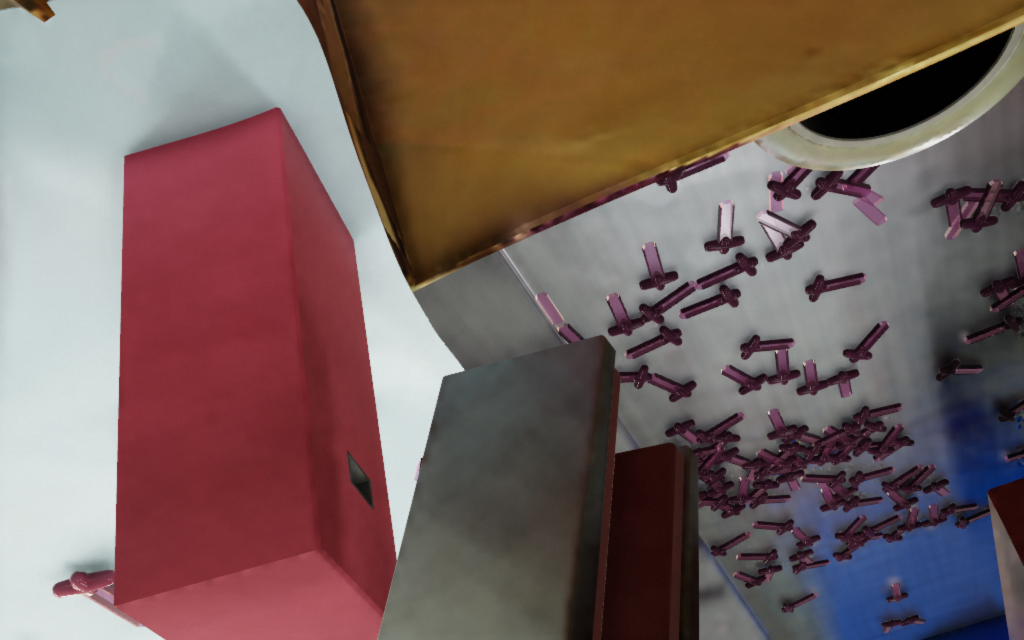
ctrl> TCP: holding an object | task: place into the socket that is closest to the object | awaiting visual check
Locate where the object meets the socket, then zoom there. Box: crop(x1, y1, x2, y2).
crop(310, 440, 470, 600)
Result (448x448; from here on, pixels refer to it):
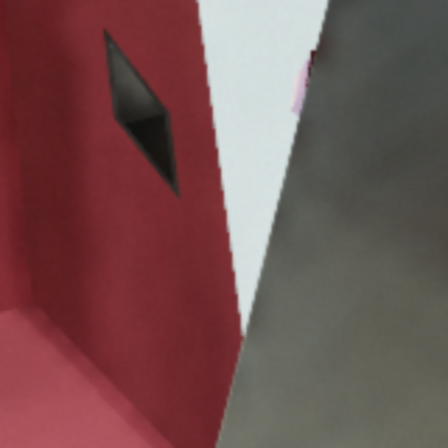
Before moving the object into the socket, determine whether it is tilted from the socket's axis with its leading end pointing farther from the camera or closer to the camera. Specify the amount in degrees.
farther, 20°
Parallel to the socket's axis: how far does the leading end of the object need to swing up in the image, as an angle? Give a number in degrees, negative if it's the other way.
0
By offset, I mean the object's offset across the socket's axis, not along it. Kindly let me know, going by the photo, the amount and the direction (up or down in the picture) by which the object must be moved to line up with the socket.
Up, 2.1 mm
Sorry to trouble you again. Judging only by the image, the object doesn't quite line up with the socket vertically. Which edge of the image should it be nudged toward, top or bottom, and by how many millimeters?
Top, 2.1 mm
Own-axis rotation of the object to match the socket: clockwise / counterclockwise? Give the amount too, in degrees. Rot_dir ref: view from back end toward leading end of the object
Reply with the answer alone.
counterclockwise, 11°
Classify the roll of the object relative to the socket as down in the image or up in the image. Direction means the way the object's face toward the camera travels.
up
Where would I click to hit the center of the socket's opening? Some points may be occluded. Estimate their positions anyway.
(142, 115)
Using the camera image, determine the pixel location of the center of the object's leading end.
(310, 110)
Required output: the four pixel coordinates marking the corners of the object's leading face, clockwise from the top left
(283, 65), (341, 121), (336, 153), (277, 97)
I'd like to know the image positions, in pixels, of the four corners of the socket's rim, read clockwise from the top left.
(110, 43), (164, 113), (173, 185), (119, 117)
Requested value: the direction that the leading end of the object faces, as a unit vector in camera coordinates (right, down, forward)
[-0.86, 0.28, 0.42]
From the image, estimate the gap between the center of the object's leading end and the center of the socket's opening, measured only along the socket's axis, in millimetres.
8.7 mm
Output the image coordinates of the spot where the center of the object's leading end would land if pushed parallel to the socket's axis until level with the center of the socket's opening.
(152, 154)
